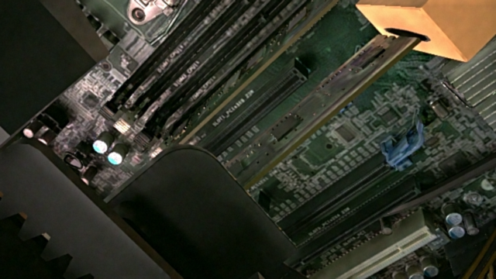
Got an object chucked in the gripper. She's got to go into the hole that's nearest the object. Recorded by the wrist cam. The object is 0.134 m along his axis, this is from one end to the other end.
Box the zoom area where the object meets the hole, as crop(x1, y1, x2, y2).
crop(210, 0, 470, 260)
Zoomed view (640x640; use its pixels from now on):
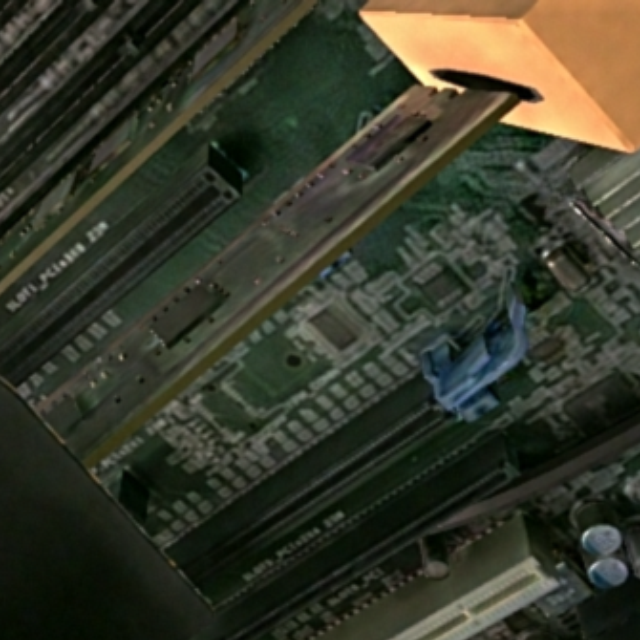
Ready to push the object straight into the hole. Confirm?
Not yet. Tilt the object's back end 5° right and 6° away from the camera, pivoting on its leading end. Move the object 0.8 mm right and 0.7 mm towards the camera. Then guide it straight in.
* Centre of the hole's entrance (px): (480, 83)
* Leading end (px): (463, 92)
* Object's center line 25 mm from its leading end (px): (320, 214)
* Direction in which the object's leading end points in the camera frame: [0.76, -0.65, -0.04]
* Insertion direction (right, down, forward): [0.69, -0.72, -0.13]
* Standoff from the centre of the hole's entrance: 2.1 mm
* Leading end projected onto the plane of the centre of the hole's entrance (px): (474, 80)
